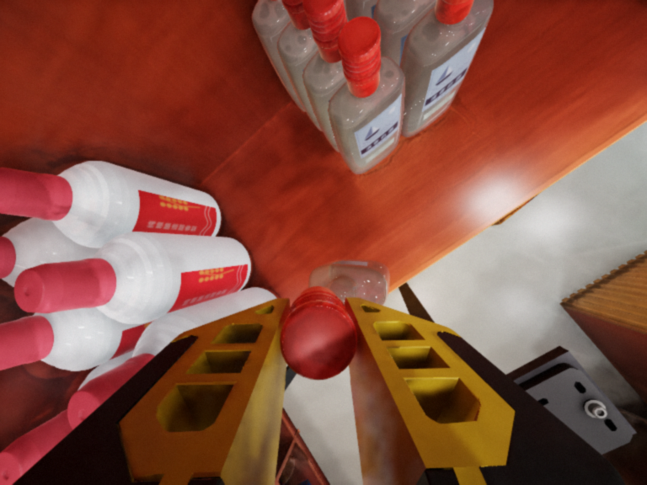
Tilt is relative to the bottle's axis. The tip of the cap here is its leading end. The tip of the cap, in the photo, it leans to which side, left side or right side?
left

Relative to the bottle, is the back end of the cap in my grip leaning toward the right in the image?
Yes

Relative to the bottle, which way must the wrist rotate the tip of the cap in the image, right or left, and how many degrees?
Right, 15.6 degrees

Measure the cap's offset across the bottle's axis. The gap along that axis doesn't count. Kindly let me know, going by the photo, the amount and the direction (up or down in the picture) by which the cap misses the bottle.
Up, 2 mm

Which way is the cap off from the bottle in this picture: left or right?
left

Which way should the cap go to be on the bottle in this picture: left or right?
right
